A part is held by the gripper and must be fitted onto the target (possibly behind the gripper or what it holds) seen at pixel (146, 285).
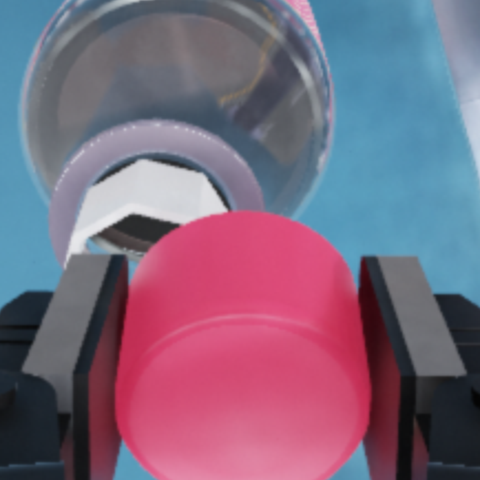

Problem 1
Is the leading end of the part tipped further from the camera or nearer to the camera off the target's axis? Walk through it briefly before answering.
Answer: If it were straight, the part would be seen about 27° from end-on
It's seen about 37° from end-on
Its back end leans 37 - 27 = 10° further from the camera, so its leading end points nearer to the camera
So: Nearer
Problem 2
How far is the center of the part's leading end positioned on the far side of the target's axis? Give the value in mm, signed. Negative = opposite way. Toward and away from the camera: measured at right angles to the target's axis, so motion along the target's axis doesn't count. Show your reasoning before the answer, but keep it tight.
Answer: Leading end at (242, 309), target at (146, 285)
Gap along the axis ≈ 12.5 mm
Pushed straight on, it lands at (243, 268)
Its miss has a component of 26.2 px nearer to the camera
Scale that way ≈ 6.54 px/mm
Offset = 26.2 / 6.54 = 4.0 mm
So: -4.0
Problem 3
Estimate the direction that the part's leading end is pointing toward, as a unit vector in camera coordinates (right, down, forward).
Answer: [-0.03, -0.45, 0.89]
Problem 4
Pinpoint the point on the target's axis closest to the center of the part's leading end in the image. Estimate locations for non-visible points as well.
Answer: (137, 327)
